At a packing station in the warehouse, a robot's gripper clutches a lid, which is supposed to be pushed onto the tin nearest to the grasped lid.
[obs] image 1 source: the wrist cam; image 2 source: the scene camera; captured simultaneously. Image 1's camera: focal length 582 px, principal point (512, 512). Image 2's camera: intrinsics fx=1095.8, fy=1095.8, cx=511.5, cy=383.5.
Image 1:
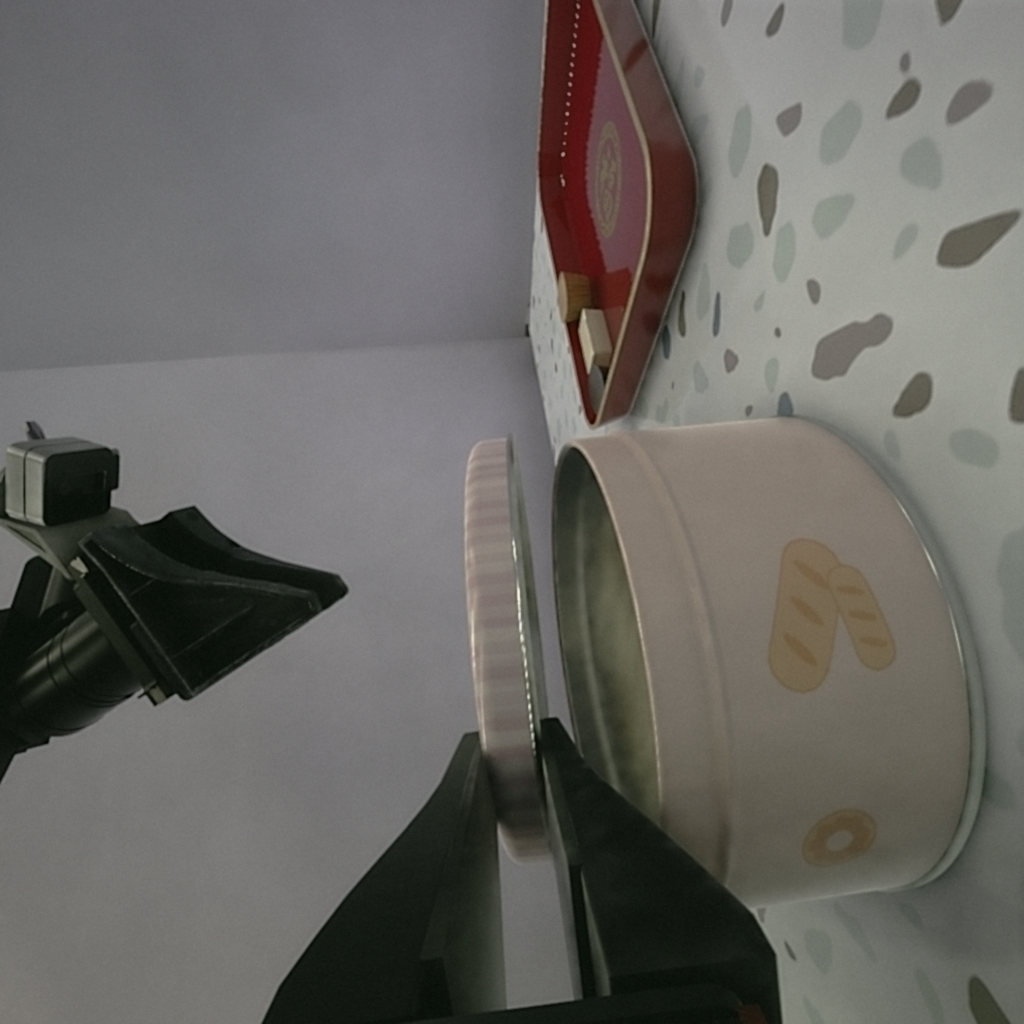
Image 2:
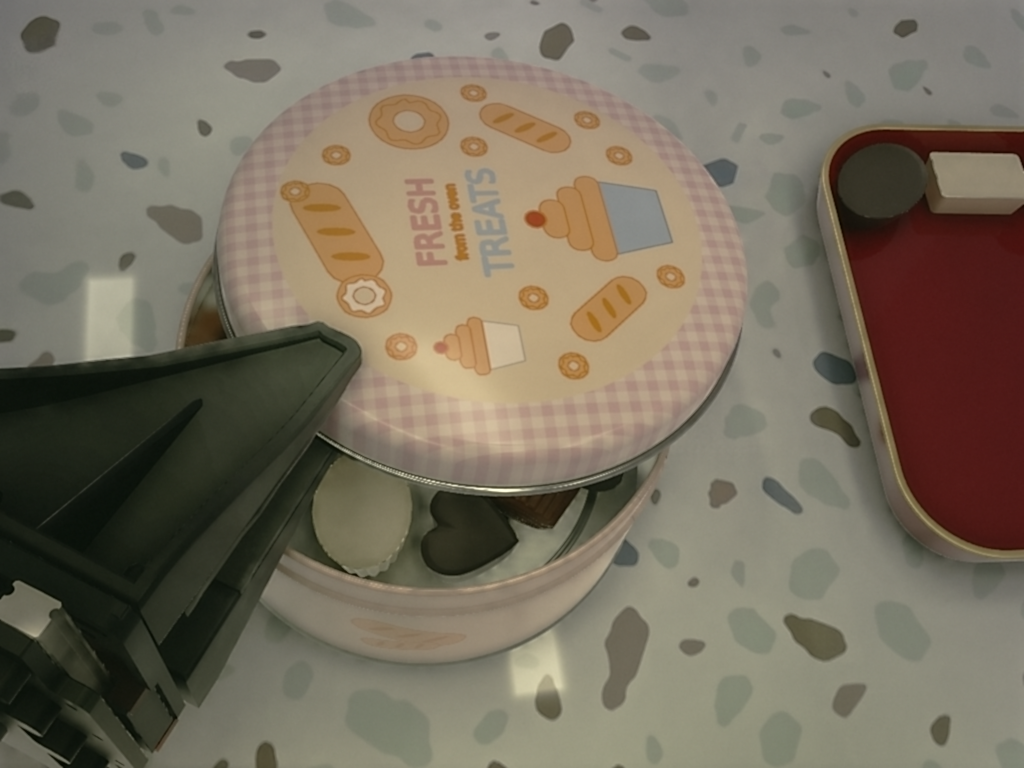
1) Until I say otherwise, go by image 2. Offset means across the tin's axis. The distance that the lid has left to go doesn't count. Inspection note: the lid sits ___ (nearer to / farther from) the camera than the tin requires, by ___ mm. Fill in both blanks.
Farther from, 20.4 mm
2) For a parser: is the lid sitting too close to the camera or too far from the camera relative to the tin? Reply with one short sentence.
It is too far from the camera.
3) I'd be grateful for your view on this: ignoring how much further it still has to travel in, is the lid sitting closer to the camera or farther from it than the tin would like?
farther
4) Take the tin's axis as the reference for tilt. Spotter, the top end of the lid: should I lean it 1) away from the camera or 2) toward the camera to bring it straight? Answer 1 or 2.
2
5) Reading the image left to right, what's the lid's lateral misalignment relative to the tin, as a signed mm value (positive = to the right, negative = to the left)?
+10.4 mm
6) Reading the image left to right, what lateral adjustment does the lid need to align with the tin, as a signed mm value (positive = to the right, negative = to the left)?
-10.4 mm
